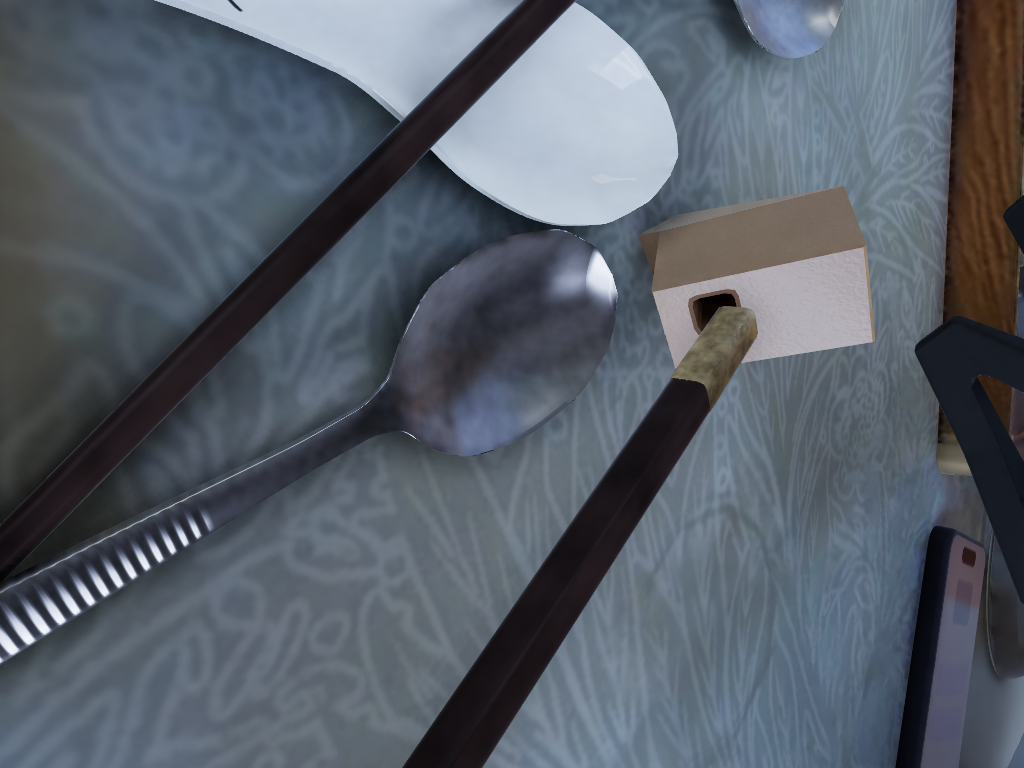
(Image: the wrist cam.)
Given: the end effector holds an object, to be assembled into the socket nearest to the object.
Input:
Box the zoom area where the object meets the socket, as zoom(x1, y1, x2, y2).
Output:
zoom(640, 200, 870, 430)
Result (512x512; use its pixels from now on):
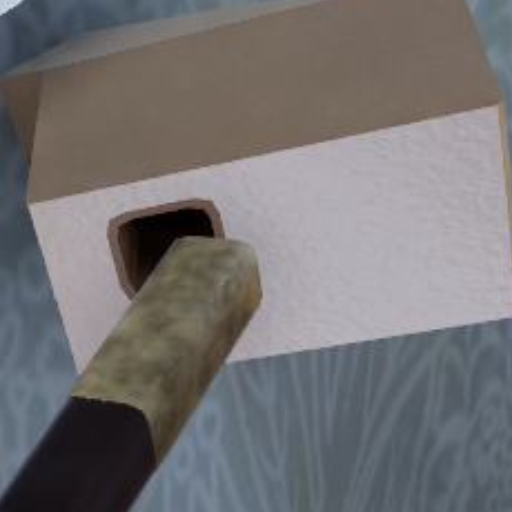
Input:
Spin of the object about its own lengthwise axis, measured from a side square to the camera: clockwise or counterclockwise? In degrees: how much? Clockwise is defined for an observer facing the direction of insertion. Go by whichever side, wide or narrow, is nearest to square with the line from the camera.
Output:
Counterclockwise, 33°
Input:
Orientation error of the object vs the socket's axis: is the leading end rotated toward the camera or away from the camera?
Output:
Toward
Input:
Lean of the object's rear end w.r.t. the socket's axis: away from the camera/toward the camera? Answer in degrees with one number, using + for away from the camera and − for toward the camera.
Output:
5
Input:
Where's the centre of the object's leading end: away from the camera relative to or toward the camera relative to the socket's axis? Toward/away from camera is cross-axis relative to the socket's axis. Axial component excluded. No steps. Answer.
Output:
Toward
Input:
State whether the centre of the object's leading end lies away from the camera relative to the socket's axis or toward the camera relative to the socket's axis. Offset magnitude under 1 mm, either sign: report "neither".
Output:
Toward
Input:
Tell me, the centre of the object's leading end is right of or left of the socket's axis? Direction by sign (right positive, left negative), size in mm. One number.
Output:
4.5
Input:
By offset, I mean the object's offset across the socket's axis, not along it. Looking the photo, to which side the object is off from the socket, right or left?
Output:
Right
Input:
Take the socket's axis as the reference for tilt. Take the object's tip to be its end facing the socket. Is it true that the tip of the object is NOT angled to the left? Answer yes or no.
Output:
yes
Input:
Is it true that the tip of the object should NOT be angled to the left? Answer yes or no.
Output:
no
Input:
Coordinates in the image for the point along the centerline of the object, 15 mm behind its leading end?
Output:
[148, 377]
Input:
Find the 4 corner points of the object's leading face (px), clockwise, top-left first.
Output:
[175, 227], [259, 233], [269, 303], [188, 295]
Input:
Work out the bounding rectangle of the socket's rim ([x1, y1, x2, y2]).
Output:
[113, 203, 224, 296]
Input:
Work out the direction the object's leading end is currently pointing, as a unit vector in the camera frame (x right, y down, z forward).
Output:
[0.57, -0.63, 0.52]
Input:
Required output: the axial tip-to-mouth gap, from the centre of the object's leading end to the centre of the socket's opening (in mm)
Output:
14.3 mm
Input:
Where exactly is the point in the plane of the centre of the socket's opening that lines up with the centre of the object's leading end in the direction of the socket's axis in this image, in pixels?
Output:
[217, 179]
